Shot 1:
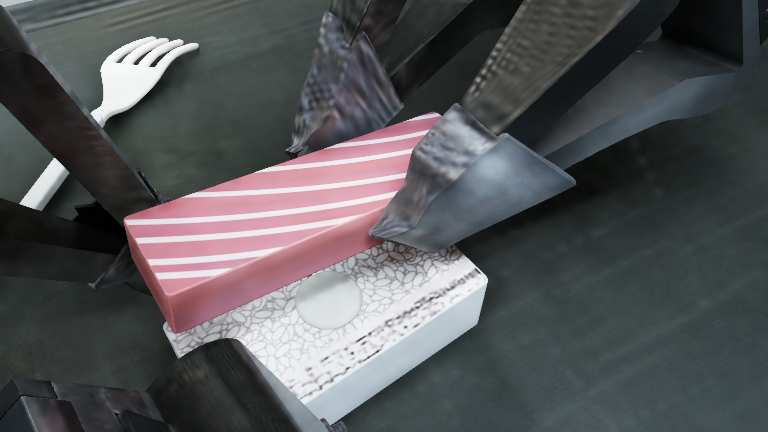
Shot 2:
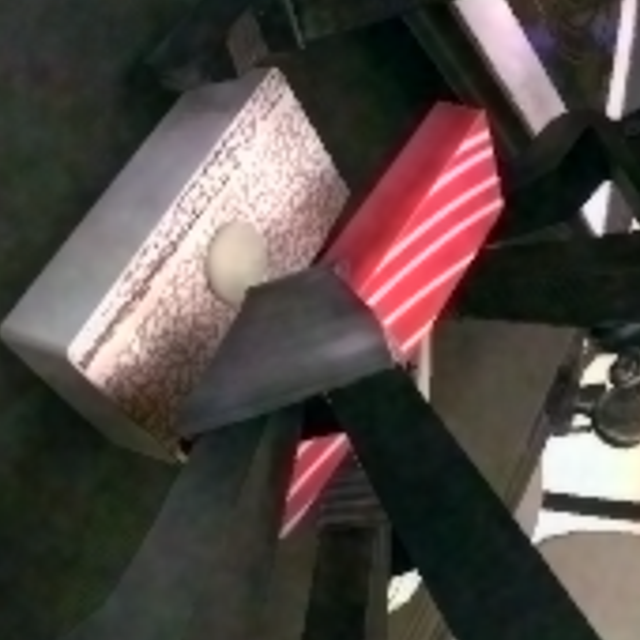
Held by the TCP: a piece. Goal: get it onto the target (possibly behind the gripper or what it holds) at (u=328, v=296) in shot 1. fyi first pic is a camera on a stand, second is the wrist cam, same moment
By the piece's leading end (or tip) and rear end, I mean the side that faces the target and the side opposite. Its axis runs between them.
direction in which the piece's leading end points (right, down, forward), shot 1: [-0.02, 0.78, 0.62]
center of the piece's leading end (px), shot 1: (325, 222)
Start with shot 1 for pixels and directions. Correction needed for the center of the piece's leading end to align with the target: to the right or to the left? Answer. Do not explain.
left
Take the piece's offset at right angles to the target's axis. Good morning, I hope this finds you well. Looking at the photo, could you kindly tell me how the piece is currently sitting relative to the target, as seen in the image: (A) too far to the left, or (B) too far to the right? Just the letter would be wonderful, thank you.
B
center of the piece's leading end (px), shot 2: (344, 300)
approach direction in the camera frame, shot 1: [-0.01, 0.63, 0.77]
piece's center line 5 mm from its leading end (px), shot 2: (370, 309)
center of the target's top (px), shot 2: (242, 263)
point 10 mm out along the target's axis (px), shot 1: (326, 272)
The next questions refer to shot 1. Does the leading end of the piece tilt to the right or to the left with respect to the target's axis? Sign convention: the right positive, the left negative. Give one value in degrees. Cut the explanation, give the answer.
-2.0
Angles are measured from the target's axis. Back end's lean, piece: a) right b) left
a
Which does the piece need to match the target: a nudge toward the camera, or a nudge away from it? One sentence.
It needs a nudge toward the camera.
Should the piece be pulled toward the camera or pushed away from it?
pulled
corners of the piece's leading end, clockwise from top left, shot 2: (437, 98), (461, 193), (237, 516), (174, 443)
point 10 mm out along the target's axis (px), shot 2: (286, 268)
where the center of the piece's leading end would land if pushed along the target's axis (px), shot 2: (244, 288)
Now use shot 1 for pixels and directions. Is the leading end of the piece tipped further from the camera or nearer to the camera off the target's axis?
nearer
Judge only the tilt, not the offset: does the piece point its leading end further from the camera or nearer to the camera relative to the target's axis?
nearer
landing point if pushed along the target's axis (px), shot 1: (330, 280)
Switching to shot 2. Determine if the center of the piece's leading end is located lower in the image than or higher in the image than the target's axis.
lower
